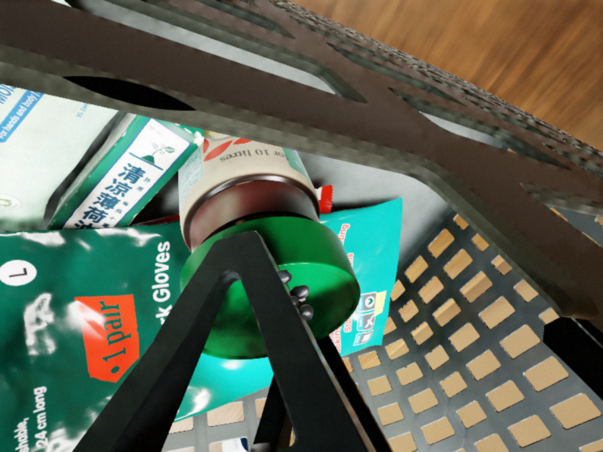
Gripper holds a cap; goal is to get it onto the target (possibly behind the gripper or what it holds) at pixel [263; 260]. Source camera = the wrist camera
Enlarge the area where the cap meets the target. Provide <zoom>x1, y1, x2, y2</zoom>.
<zoom>110, 150, 380, 420</zoom>
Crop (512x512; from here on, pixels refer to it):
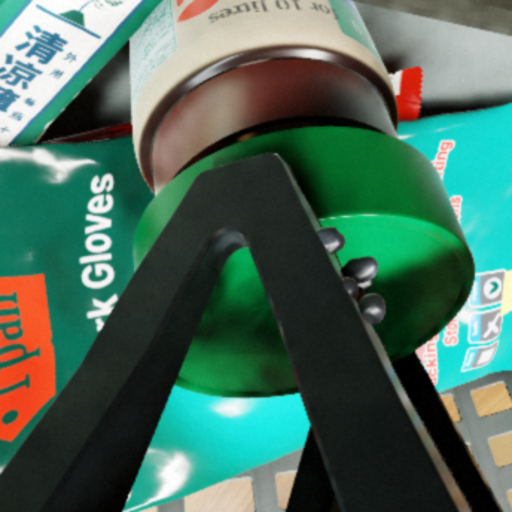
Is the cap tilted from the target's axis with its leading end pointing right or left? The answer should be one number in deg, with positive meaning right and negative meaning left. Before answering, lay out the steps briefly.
Leading end at [297, 237]
10 mm back along its center line: [306, 276]
If it were straight, that would be at [307, 276]
The difference has a component of 1.1 px left
At about 4.88 px/mm, that's 1.1 / 4.88 = 0.2 mm
Its tail end leans asin(0.2 / 10) = 1° that way, so its leading end points right
So: 1
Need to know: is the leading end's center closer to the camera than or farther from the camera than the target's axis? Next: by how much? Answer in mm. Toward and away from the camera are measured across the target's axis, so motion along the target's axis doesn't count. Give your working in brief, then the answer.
Leading end at [297, 237], target at [290, 208]
Gap along the axis ≈ 10.6 mm
Pushed straight on, it lands at [288, 200]
Its miss has a component of 9.2 px closer to the camera
Scale that way ≈ 2.66 px/mm
Offset = 9.2 / 2.66 = 3.5 mm
So: closer, 3.5 mm
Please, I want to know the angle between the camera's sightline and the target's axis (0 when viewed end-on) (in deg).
53°
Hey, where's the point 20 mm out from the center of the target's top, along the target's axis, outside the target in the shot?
[309, 282]
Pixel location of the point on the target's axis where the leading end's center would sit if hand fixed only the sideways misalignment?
[299, 245]
